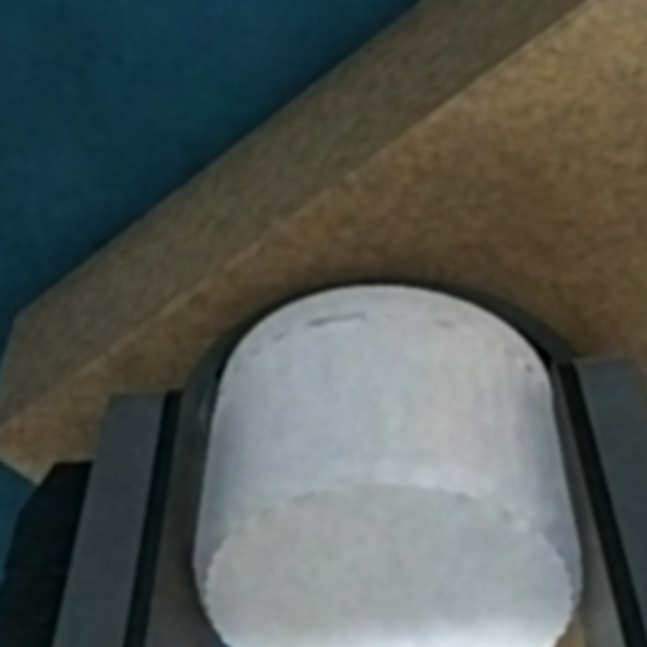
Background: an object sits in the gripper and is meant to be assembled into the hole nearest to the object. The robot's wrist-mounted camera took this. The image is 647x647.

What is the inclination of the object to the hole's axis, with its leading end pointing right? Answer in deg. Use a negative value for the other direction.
+1
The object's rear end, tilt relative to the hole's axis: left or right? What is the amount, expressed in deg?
Left, 1°
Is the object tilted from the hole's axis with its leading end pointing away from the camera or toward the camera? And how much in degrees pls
0°
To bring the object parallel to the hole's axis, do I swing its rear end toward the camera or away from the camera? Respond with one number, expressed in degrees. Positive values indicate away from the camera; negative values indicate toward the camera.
0
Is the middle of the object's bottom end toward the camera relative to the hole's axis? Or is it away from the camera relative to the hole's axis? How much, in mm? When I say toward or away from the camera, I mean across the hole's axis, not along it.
Toward, 5.0 mm
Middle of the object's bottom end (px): x=381, y=408
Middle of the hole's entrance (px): x=386, y=437
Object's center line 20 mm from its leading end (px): x=389, y=600
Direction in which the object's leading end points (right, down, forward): [0.04, -0.51, 0.86]
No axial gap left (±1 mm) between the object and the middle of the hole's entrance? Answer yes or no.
Yes
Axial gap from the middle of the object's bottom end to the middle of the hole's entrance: 0.8 mm
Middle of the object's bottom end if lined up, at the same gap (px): x=387, y=444
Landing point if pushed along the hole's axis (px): x=381, y=401
